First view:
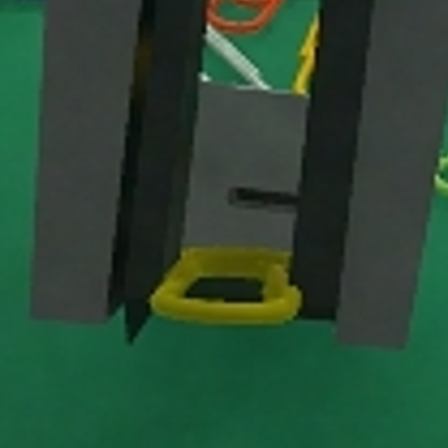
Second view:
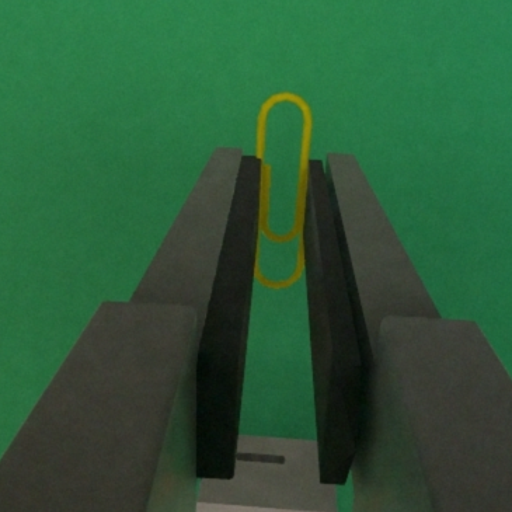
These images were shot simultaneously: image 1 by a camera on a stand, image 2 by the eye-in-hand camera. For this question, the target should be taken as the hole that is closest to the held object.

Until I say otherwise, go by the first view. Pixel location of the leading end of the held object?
(247, 255)
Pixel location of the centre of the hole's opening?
(281, 202)
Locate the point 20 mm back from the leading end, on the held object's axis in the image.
(226, 286)
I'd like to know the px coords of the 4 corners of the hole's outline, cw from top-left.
(227, 186), (336, 199), (334, 219), (224, 205)
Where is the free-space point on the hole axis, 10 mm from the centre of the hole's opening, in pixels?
(276, 208)
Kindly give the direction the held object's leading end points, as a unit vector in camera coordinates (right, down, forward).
[-0.14, -0.03, 0.99]
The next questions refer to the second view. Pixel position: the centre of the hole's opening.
(260, 458)
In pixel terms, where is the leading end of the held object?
(275, 288)
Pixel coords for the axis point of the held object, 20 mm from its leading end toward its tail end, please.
(284, 175)
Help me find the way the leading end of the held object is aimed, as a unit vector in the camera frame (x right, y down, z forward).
[-0.06, 0.93, 0.37]
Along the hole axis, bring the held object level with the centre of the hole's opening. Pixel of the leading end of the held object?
(264, 449)
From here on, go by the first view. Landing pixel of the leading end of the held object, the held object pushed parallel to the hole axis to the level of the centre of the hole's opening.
(272, 224)
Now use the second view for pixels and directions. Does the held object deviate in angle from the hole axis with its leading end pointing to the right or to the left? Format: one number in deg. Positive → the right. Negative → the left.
-0.1
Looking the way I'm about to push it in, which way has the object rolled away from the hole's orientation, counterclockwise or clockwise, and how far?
Counterclockwise, 3.4°.
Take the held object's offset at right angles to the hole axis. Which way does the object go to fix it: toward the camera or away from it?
Toward the camera, 2.0 mm.
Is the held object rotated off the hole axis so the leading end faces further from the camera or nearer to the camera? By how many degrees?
nearer, 1.1 degrees
